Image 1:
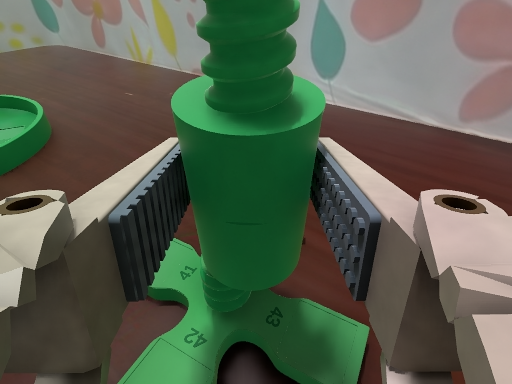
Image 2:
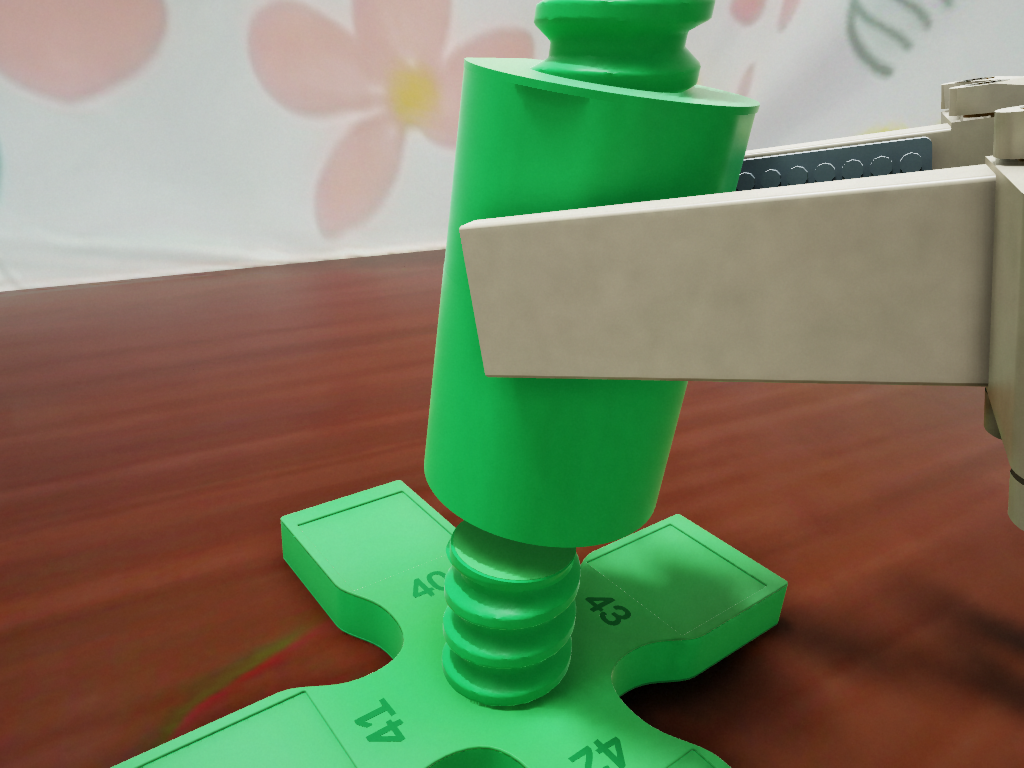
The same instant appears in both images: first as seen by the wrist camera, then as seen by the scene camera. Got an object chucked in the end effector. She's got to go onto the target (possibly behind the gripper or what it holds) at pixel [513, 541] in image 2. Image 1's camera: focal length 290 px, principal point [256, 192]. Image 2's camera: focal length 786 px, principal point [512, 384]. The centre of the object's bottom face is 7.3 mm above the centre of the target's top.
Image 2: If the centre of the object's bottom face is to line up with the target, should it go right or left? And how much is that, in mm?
3.9 mm left
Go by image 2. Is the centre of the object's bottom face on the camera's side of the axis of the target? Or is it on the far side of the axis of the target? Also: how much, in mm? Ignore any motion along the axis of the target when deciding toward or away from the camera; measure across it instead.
11.4 mm to the far side
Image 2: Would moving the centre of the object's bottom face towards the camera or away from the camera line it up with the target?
towards
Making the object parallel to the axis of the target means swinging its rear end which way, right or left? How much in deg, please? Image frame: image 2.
4° left
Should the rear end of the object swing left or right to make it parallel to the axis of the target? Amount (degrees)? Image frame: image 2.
4° left
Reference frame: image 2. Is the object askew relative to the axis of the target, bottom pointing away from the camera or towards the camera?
away
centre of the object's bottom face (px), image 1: [251, 245]
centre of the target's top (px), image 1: [224, 257]
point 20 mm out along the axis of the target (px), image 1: [221, 224]
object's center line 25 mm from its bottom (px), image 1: [250, 204]
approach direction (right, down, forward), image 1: [-0.01, 0.80, 0.60]
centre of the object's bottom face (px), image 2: [540, 473]
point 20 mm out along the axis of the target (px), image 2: [520, 438]
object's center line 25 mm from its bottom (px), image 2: [563, 346]
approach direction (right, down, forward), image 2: [-0.06, 0.91, 0.41]
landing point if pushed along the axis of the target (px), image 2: [537, 507]
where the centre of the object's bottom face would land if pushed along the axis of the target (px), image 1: [251, 257]
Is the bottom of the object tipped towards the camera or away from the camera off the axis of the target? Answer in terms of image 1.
away
